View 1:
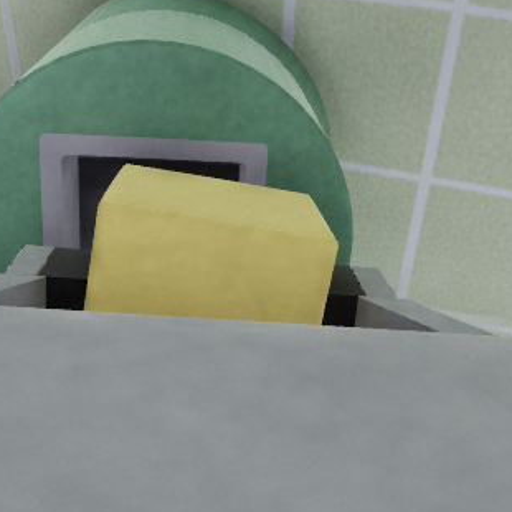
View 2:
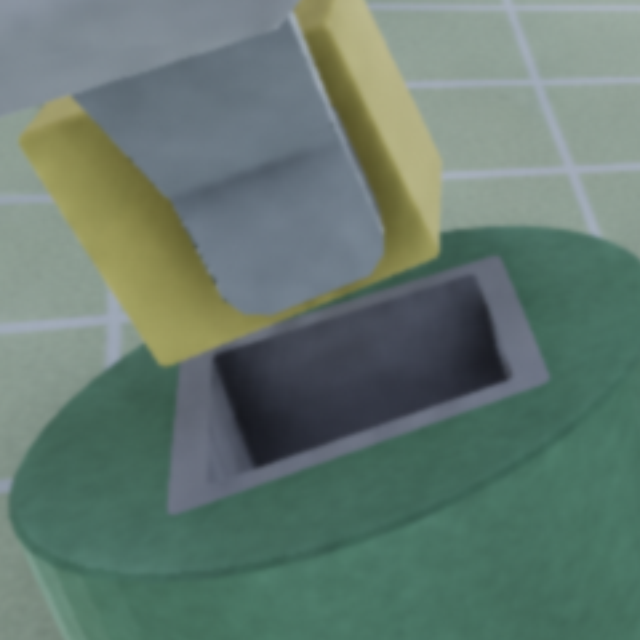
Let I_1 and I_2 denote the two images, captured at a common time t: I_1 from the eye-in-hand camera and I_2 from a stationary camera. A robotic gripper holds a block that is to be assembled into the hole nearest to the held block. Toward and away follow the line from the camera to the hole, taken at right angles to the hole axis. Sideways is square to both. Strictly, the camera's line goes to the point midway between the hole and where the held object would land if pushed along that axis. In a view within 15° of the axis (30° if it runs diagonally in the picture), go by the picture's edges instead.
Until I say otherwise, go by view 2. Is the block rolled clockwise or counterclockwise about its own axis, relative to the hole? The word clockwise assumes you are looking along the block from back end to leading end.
clockwise
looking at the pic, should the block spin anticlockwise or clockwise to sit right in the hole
anticlockwise
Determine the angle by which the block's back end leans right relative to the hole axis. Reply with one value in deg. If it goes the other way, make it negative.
-9
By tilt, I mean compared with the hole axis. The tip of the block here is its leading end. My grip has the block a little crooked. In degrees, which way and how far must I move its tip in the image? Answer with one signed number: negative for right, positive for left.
9°
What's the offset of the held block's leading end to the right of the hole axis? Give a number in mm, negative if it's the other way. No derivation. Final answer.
-0.3
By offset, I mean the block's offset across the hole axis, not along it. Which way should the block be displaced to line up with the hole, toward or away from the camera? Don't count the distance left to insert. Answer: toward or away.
toward
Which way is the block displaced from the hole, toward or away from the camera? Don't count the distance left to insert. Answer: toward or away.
away
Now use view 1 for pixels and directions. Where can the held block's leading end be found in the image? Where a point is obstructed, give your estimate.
(201,269)
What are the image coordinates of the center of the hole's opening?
(152,244)
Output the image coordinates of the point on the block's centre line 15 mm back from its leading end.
(203,296)
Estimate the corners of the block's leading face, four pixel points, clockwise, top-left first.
(123,161), (310,193), (274,370), (95,344)
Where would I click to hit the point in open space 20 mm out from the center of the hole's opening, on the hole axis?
(145,290)
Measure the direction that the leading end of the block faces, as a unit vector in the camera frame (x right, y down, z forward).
[-0.06, -0.22, 0.97]
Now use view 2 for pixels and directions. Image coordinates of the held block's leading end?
(316,256)
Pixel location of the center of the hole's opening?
(356,366)
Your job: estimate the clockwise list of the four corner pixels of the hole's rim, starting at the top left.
(211,355), (476,272), (514,379), (205,486)
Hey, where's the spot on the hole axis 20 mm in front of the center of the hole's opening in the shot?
(311,233)
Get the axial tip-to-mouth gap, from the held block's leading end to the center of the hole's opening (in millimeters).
12.8
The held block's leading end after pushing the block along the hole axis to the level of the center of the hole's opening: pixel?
(344,337)
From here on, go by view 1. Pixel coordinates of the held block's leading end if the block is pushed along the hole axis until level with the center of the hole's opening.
(202,242)
